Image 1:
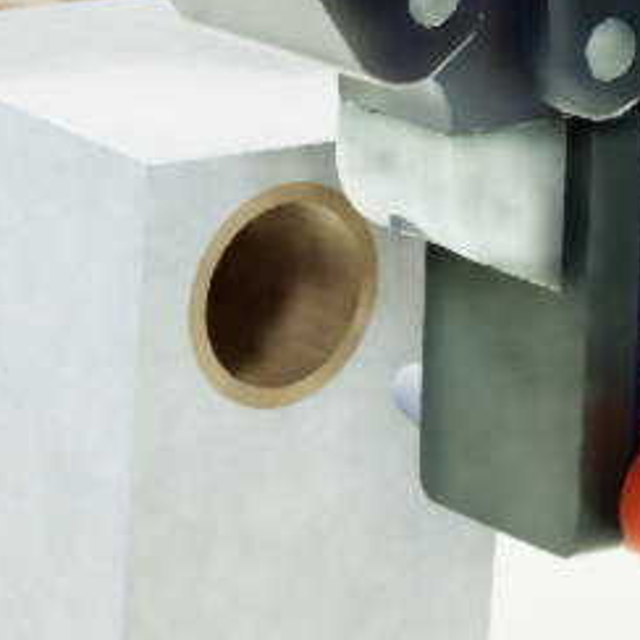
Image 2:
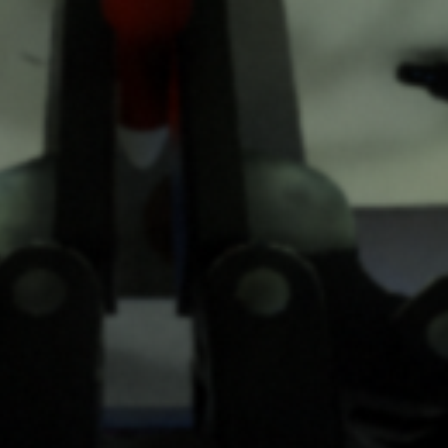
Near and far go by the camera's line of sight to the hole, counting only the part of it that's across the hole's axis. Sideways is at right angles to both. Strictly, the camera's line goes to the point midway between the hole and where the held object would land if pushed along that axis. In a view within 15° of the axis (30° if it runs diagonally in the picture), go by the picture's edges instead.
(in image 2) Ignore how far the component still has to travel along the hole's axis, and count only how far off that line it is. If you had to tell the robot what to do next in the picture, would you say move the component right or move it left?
I'd say move it right.
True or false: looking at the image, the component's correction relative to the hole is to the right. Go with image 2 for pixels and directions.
True
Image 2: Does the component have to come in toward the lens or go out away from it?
in
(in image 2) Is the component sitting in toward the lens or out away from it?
out
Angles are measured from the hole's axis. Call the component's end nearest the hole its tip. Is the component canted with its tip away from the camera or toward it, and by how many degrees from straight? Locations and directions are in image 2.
Tip away from the camera, 2°
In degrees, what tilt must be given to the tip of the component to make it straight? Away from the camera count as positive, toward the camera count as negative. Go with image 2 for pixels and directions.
-2°
